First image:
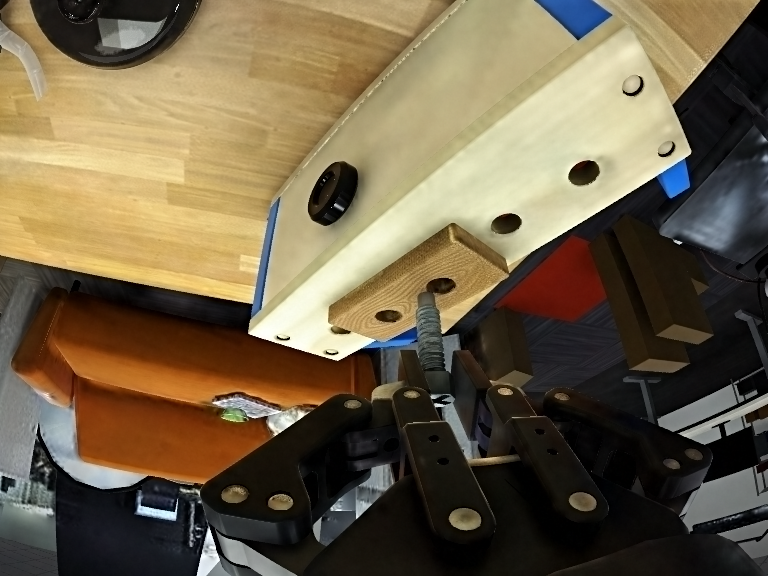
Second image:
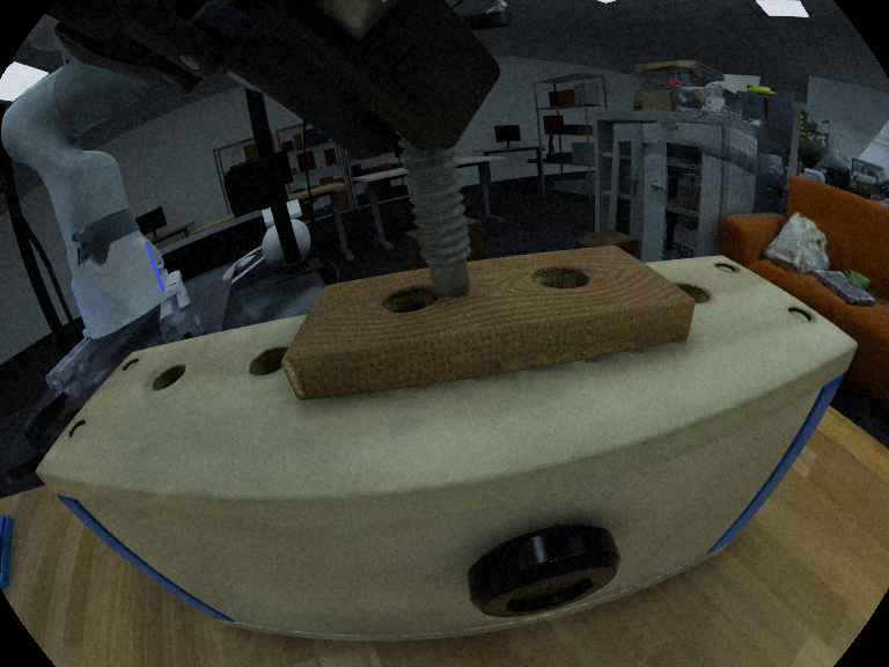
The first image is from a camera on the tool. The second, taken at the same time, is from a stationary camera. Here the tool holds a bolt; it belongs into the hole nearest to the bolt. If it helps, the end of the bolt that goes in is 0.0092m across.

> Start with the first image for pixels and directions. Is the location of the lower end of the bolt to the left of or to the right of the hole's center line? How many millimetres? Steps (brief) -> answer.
Leading end at (425, 296), hole at (440, 286)
Gap along the axis ≈ 0.4 mm
Pushed straight in, it lands at (425, 295)
Its miss has a component of 15.9 px to the left
Scale that way ≈ 2.14 px/mm
Offset = 15.9 / 2.14 = 7.4 mm
Final answer: Left, 7.4 mm

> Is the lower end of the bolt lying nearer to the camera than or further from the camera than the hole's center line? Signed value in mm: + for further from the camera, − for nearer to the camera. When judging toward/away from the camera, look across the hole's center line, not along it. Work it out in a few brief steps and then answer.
The first image: leading end at (425, 296), hole at (440, 286)
The second image: leading end at (452, 289), hole at (410, 298)
Let g be the gap along the axis, d the offset away from the first image's camera, and s the offset to the right in the first image
s ≈ -7.4 mm
In the first image it looks 3.7 mm out along the axis: 0.84 g + 0.54 d + 0.01 s = 3.7
In the second image it looks 9.8 mm across the axis (right is positive): 0.71 d - 0.71 s = 9.8
Solving: g = 0.4 mm, d = 6.4 mm
Final answer: 6.4

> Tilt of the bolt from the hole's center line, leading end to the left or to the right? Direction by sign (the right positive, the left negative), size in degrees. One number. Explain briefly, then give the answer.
Leading end at (425, 296)
50 mm back along its center line: (434, 396)
If it were straight, that would be at (435, 397)
The difference has a component of 0.3 px to the left
At about 2.41 px/mm, that's 0.3 / 2.41 = 0.1 mm
Its rear end leans asin(0.1 / 50) = 0° that way
Final answer: 0

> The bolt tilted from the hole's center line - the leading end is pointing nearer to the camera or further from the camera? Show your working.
Leading end at (425, 296)
50 mm back along its center line: (434, 396)
If it were straight, that would be at (435, 397)
The difference has a component of 1.6 px nearer to the camera
At about 0.69 px/mm, that's 1.6 / 0.69 = 2.3 mm
Its rear end leans asin(2.3 / 50) = 3° that way, so its leading end points further from the camera
Final answer: Further
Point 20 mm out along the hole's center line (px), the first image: (445, 324)
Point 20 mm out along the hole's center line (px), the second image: (394, 213)
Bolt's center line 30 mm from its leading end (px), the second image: (429, 159)
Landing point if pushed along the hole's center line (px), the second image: (452, 291)
